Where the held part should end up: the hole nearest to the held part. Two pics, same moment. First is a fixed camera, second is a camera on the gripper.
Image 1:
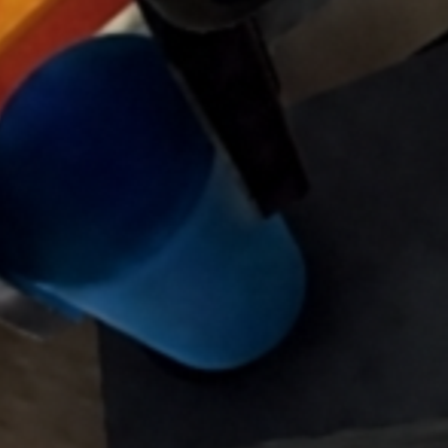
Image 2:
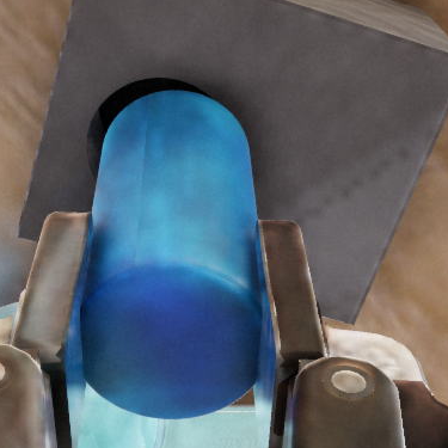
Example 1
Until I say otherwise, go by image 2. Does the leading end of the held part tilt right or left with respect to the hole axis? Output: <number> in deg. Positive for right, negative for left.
-0.3
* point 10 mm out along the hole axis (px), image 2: (159,168)
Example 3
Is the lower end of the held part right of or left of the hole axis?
right
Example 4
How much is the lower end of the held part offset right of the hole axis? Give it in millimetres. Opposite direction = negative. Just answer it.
3.1
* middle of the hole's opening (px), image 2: (160,150)
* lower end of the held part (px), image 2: (176,157)
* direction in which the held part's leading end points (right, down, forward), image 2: [-0.03, -0.56, 0.83]
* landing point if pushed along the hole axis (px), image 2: (176,150)
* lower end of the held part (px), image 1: (220,291)
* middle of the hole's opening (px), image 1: (210,305)
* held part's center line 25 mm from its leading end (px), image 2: (174,223)
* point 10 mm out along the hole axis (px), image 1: (192,287)
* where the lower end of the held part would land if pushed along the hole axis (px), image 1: (226,297)
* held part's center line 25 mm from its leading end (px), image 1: (178,250)
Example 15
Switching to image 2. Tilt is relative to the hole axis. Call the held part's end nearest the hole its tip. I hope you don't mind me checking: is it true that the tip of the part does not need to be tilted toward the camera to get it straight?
Yes
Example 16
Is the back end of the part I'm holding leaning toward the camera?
No.
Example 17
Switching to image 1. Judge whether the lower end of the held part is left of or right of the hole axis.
right
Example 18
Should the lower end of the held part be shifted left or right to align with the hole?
left
